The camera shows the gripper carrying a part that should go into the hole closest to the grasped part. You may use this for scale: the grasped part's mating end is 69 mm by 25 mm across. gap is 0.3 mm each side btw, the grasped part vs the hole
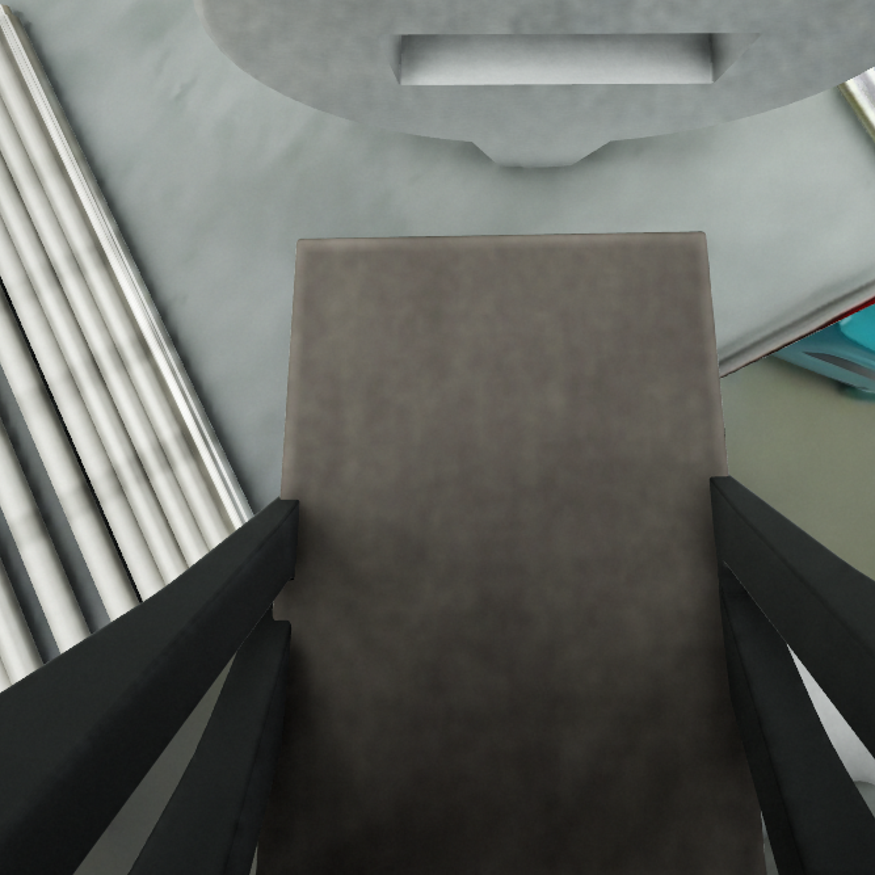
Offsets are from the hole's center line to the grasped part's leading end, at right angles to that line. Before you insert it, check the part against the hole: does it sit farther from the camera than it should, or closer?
Closer
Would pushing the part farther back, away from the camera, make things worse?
No
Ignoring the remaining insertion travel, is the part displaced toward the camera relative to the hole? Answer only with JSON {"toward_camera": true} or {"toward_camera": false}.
{"toward_camera": true}
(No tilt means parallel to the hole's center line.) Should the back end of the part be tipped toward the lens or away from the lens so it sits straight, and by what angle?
Away from the lens, 4°
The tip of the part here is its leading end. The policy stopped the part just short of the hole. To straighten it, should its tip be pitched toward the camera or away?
Its tip should be pitched toward the camera.
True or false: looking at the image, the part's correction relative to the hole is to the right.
True
